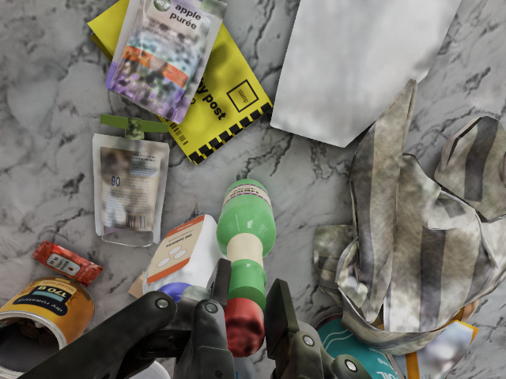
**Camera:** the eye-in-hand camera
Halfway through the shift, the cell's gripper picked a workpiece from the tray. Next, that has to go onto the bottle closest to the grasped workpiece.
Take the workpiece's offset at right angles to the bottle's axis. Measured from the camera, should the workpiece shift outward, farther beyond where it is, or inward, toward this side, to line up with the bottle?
Inward
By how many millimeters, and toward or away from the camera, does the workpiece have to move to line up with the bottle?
7.3 mm toward the camera.
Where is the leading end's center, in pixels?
(240, 317)
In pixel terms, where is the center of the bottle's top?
(245, 304)
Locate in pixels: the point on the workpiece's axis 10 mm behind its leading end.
(238, 333)
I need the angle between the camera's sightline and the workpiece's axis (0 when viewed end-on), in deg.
41.3°
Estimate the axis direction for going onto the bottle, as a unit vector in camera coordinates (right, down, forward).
[-0.07, -0.28, 0.96]
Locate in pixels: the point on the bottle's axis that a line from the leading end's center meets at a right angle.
(245, 305)
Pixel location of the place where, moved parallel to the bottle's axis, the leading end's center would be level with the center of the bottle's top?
(239, 316)
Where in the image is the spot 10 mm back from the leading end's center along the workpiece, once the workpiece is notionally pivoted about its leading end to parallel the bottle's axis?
(240, 333)
